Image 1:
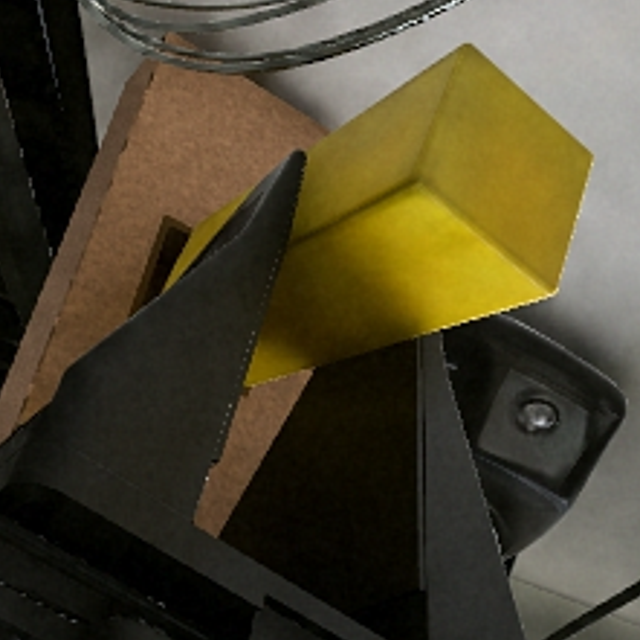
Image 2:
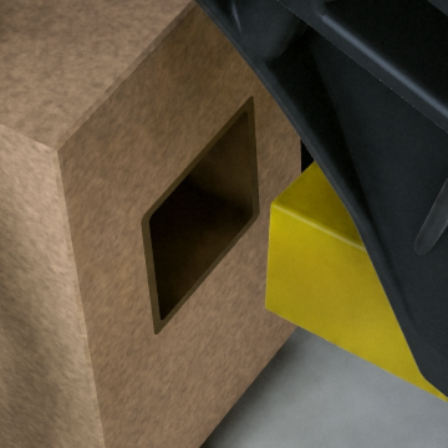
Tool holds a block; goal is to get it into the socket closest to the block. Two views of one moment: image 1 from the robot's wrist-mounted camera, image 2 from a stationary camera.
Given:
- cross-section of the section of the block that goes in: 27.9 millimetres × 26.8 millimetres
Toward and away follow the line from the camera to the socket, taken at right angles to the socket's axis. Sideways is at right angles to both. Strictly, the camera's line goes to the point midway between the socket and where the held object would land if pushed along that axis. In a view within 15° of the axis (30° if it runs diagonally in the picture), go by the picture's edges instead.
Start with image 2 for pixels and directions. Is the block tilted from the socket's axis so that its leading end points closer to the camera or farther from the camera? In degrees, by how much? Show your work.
If it were straight, the block would be seen about 69° from end-on
It's seen about 68° from end-on
Its tail end leans 69 - 68 = 1° closer to the camera, so its leading end points farther from the camera
Answer: farther, 1°

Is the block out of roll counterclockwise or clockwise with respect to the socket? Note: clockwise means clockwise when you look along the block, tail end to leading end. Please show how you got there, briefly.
Across its leading end, its midline runs from (264, 257) to (349, 174)
Matched to the socket, that would run from (264, 264) to (349, 167)
So it's rolled about 8° clockwise
Answer: clockwise

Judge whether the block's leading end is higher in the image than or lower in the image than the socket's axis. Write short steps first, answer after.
Leading end at (308, 215), socket at (203, 217)
Gap along the axis ≈ 20.3 mm
Pushed straight in, it lands at (215, 171)
Its miss has a component of 46.0 px up in the image
Scale that way ≈ 5.33 px/mm
Offset = 46.0 / 5.33 = 8.6 mm
Answer: higher

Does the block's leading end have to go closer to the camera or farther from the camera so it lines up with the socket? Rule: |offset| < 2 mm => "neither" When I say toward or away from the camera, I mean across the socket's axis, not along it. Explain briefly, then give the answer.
Image 2: leading end at (308, 215), socket at (203, 217)
Image 1: leading end at (220, 305), socket at (205, 305)
Let g be the gap along the axis, d the offset away from image 2's camera, and s the offset downward in image 2
s ≈ -8.6 mm
In image 2 it looks 16.9 mm out along the axis: 0.91 g + 0.4 d = 16.9
In image 1 it looks 1.6 mm across the axis (down is positive): -0.97 d + 0.26 s = 1.6
Solving: g = 20.3 mm, d = -4.0 mm
Answer: farther
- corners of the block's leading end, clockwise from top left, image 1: (195, 223), (289, 292), (246, 389), (145, 320)
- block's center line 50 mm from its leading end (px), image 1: (366, 236)
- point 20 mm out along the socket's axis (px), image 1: (247, 283)
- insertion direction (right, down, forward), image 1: [-0.43, 0.23, 0.87]
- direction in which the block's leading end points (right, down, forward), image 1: [-0.45, 0.22, 0.87]
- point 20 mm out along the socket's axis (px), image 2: (293, 260)
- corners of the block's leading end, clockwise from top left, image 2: (267, 201), (354, 119), (344, 227), (261, 310)
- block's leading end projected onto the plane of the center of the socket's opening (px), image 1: (180, 326)

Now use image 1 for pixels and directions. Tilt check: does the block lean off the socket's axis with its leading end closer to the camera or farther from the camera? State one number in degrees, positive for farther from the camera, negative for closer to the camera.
0
